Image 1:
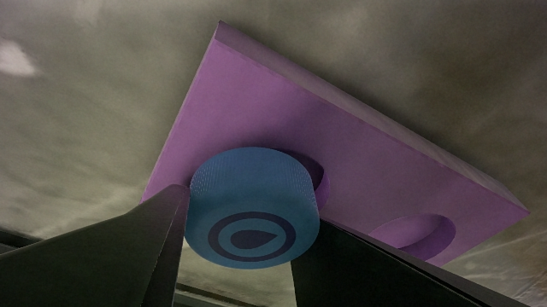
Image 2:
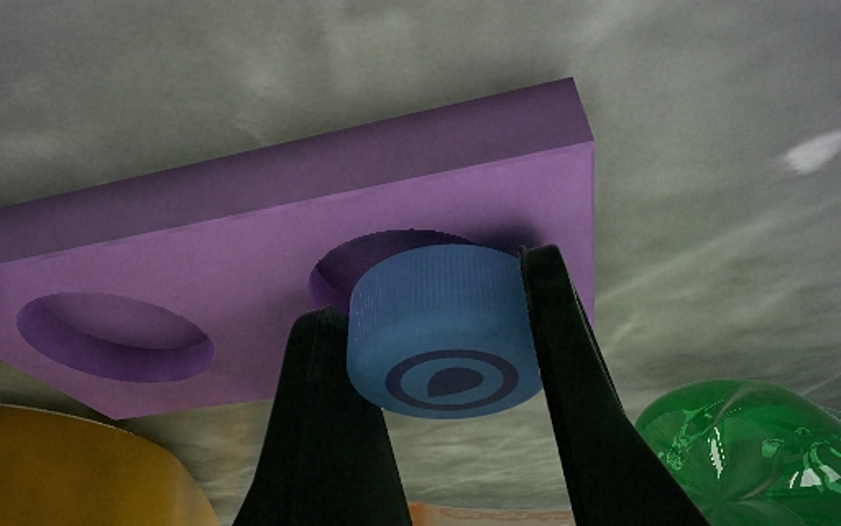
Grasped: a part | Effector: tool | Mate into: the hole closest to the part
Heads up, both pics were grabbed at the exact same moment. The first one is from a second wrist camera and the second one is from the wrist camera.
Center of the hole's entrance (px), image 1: (270, 195)
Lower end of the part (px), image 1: (252, 194)
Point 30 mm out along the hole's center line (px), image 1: (278, 301)
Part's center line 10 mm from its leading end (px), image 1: (252, 224)
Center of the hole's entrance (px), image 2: (408, 295)
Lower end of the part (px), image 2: (447, 307)
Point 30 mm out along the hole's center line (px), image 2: (411, 471)
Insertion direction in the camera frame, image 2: [-0.02, -0.79, 0.61]
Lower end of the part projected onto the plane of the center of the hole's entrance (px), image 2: (446, 292)
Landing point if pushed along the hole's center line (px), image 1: (252, 185)

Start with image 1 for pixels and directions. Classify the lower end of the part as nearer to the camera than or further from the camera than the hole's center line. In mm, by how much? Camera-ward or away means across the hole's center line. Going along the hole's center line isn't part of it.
4.3 mm nearer

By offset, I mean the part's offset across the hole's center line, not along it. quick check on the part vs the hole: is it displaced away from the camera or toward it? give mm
toward the camera, 4.3 mm
